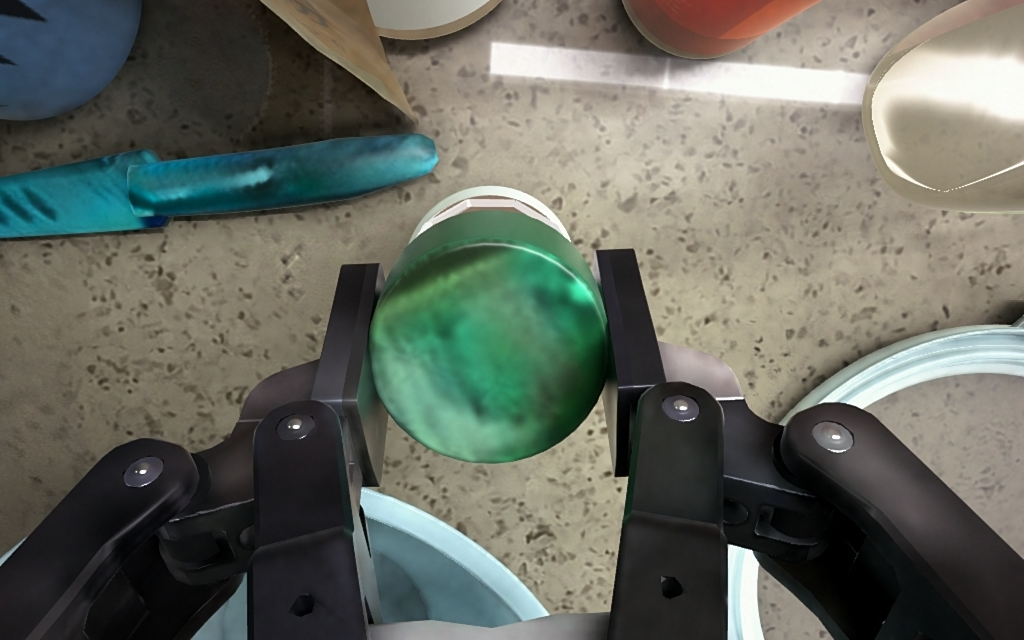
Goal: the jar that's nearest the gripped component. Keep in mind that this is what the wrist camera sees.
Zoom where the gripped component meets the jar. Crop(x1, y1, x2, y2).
crop(330, 150, 740, 560)
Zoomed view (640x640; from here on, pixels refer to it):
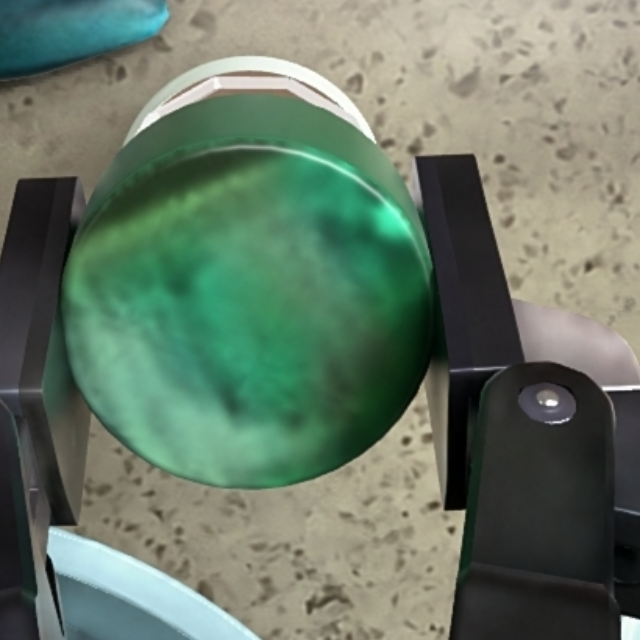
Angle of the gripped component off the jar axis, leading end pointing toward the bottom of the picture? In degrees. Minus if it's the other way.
-14
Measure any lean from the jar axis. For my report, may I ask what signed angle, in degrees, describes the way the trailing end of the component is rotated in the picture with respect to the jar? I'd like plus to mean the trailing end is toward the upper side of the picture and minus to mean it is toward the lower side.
-14°
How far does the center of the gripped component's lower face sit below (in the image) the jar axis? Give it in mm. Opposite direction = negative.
4.7
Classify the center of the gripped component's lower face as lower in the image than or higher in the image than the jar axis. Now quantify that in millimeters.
Lower, 4.7 mm
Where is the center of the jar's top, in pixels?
[251, 218]
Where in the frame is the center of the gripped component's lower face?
[251, 264]
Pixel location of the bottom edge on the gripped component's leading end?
[253, 418]
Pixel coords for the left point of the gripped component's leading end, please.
[76, 264]
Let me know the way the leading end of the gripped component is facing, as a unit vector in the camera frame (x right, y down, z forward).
[-0.01, -0.38, 0.93]
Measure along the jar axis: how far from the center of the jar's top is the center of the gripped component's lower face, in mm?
Can't tell exactly when looking along the axis: roughly 0 to 13 mm. A look from the side would settle it.
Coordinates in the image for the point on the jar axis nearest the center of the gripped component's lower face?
[250, 225]
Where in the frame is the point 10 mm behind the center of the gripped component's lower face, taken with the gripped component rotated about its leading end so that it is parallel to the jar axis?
[251, 277]
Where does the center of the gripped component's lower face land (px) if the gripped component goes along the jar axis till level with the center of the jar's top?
[252, 256]
